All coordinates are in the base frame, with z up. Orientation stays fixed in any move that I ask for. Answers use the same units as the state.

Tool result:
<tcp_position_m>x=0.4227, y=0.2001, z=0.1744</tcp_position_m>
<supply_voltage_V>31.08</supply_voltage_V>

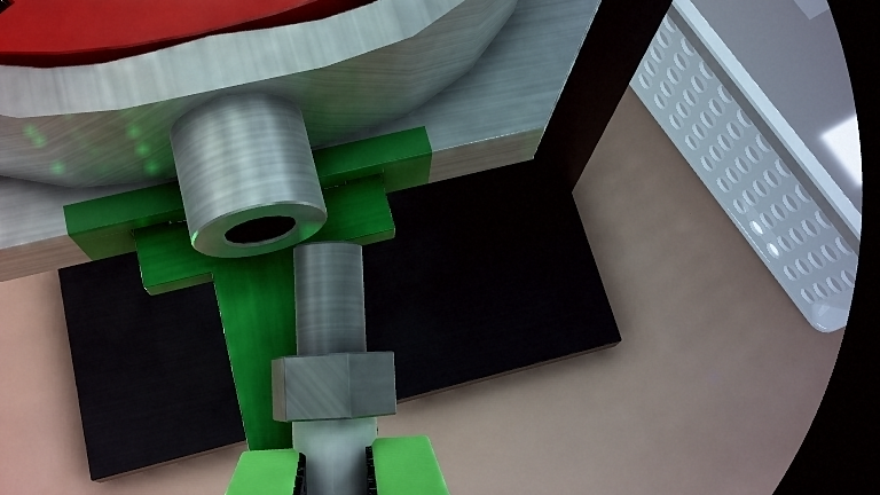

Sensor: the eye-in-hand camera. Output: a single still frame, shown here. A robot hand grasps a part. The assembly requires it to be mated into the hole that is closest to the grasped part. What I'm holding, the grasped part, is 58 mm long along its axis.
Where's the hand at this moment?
x=0.4227, y=0.2001, z=0.1744
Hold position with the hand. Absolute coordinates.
x=0.4227, y=0.2001, z=0.1744
